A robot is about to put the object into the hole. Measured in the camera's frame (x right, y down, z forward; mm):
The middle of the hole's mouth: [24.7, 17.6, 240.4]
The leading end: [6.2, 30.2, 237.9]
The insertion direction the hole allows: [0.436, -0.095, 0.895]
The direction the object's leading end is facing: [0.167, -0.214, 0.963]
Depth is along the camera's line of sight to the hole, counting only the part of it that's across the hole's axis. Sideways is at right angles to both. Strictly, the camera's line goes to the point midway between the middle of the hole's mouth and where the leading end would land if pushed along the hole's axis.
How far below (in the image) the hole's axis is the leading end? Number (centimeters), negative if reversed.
0.3
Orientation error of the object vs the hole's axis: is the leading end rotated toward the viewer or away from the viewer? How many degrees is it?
away, 11 degrees
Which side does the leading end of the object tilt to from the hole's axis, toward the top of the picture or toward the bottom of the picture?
up
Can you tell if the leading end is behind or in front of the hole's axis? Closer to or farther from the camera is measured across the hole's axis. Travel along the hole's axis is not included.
behind
